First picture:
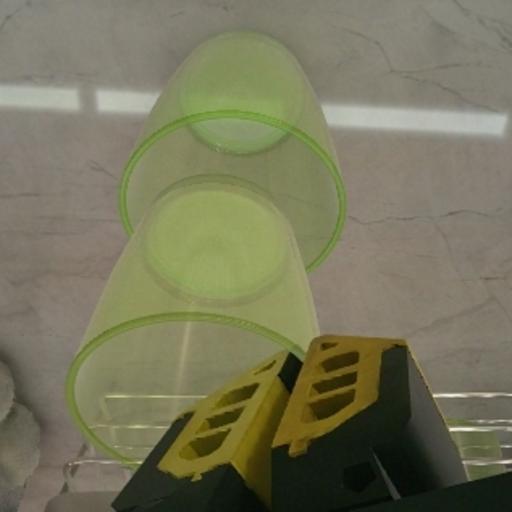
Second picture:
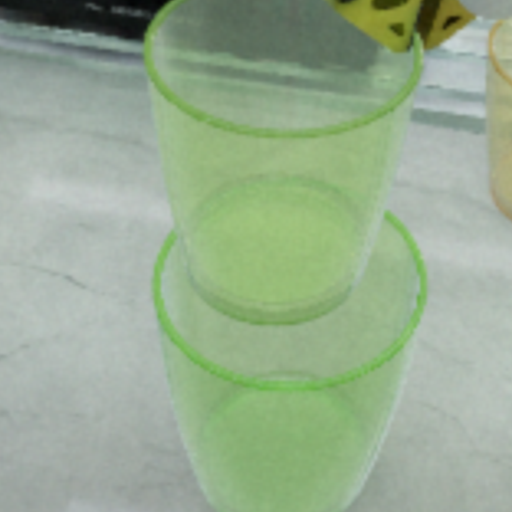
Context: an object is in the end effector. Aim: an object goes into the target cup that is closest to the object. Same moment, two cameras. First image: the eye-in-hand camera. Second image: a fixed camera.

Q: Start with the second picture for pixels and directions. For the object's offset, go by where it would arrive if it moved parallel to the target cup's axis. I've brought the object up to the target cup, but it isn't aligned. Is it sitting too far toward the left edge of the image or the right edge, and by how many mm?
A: The left edge, 5 mm
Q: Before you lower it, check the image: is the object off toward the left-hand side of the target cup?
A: Yes
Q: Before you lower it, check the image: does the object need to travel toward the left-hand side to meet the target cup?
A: No
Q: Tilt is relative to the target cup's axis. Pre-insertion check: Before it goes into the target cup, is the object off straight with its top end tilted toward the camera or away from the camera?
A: Its top end is tilted 2° away from the camera.
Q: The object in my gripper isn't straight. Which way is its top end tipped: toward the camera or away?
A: Away from the camera.
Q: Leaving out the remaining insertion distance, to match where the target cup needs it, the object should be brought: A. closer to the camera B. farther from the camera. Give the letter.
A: B
